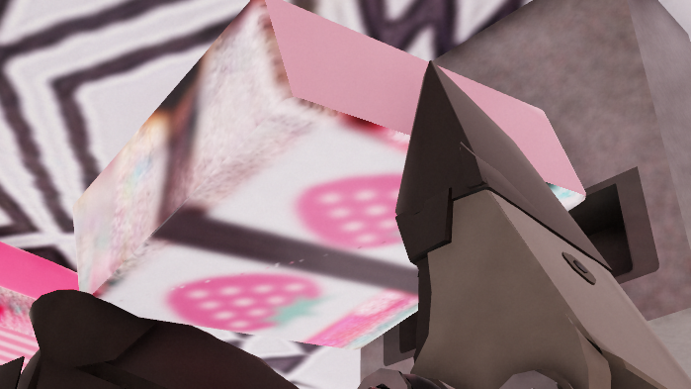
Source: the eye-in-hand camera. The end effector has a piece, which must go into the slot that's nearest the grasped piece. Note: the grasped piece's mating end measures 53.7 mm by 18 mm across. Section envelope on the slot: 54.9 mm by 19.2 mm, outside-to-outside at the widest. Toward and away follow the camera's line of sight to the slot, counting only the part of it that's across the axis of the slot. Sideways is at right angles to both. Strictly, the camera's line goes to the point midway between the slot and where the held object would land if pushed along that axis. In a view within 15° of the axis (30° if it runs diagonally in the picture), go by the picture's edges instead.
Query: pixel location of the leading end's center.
(446, 239)
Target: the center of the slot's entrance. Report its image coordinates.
(501, 274)
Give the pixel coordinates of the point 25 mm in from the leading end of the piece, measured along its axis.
(350, 204)
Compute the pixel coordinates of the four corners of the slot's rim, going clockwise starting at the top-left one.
(398, 276), (615, 183), (633, 270), (399, 354)
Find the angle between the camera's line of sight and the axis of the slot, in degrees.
43
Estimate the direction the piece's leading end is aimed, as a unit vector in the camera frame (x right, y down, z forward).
[0.71, 0.27, 0.65]
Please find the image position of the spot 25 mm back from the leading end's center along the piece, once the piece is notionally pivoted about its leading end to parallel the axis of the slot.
(350, 177)
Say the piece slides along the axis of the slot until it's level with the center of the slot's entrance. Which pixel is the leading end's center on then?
(533, 294)
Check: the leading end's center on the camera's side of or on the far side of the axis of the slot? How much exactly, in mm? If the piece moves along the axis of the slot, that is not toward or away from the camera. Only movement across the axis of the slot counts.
10 mm to the camera's side
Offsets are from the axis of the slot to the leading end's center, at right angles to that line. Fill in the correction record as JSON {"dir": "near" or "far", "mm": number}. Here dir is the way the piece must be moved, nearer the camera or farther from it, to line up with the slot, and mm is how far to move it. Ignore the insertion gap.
{"dir": "far", "mm": 10}
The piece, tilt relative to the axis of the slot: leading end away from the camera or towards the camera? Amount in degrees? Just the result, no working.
8° away
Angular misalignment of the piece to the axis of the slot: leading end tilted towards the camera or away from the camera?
away
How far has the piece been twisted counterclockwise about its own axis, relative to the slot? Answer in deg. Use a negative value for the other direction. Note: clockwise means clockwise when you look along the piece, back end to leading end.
+11
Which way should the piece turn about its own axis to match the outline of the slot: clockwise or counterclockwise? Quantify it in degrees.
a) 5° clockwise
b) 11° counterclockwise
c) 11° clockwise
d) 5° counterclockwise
c
